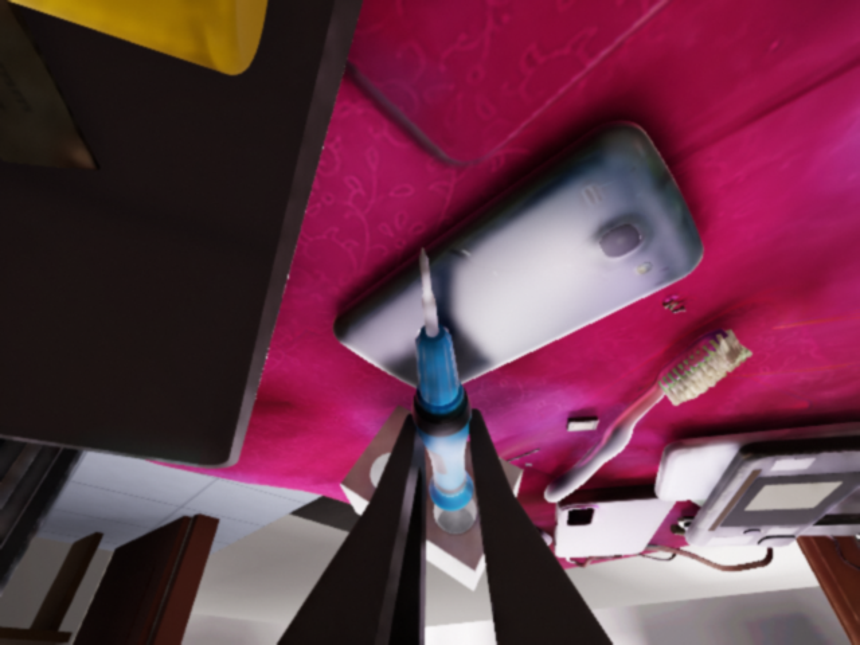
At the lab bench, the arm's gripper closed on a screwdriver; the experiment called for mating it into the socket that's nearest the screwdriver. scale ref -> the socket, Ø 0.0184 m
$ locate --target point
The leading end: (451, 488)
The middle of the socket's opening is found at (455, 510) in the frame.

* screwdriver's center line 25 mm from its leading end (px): (448, 463)
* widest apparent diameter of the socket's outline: 45 px
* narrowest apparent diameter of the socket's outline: 42 px
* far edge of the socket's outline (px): (453, 489)
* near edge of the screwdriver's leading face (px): (452, 512)
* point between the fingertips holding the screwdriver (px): (445, 420)
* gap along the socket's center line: 21 mm
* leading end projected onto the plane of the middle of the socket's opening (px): (452, 506)
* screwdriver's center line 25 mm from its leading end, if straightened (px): (449, 462)

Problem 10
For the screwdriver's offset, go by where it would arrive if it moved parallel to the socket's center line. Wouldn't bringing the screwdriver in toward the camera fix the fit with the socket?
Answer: Yes

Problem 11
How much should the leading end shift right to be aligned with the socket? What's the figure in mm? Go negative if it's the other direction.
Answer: 1

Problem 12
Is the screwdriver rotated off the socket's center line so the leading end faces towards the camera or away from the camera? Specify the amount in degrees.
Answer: 0°

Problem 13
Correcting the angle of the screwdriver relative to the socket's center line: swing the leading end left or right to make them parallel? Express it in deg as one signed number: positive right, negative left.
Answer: -1

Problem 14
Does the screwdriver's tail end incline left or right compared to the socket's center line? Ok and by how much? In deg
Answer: 1° left
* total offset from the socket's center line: 2 mm
